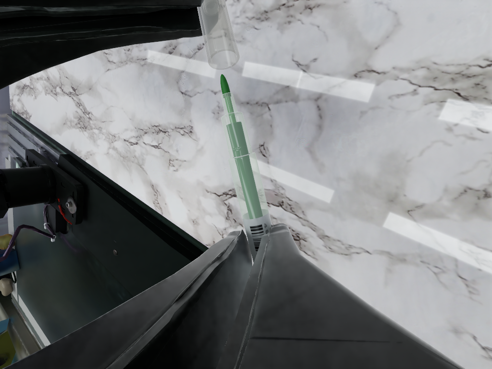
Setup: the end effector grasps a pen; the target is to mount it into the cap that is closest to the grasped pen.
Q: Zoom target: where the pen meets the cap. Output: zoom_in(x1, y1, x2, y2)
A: zoom_in(130, 20, 260, 150)
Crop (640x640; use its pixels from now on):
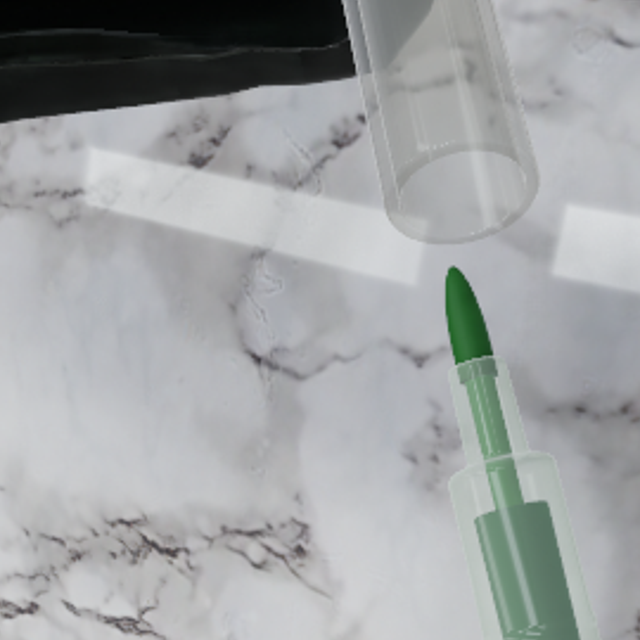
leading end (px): (452, 265)
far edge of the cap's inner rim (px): (471, 234)
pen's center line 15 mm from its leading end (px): (507, 495)
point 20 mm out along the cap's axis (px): (530, 480)
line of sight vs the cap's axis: 55.9°
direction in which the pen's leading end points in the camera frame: [-0.23, -0.96, -0.18]
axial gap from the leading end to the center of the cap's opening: 4.6 mm
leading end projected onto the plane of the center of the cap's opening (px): (437, 202)
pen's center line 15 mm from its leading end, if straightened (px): (502, 480)
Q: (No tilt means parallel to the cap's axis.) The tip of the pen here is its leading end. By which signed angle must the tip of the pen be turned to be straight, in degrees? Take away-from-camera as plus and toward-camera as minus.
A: +16.8°
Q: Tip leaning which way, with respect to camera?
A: Toward the camera.
